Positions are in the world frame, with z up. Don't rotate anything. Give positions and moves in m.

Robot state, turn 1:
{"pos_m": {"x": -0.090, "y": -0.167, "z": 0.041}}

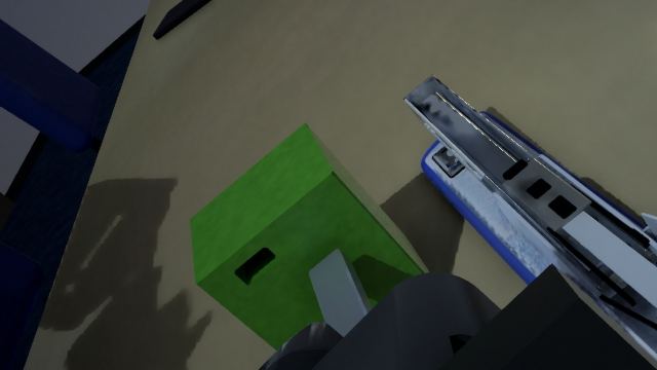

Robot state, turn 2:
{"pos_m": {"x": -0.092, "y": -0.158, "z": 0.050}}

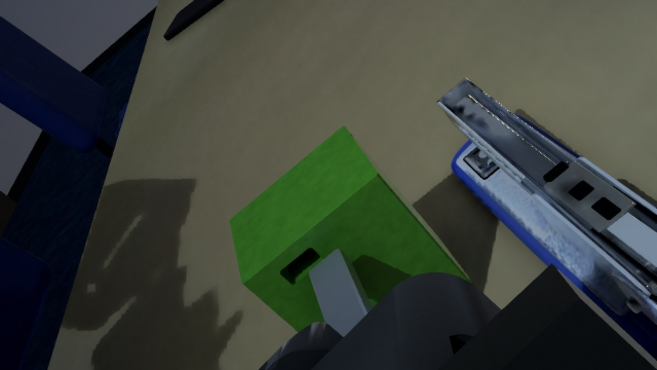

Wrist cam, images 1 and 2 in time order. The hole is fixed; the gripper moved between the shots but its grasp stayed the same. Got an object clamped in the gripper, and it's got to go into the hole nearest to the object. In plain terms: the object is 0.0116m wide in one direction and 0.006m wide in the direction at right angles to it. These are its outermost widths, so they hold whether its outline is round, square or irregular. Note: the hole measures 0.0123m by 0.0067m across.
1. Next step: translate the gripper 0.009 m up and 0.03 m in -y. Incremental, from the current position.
{"x": 0.000, "y": -0.030, "z": 0.009}
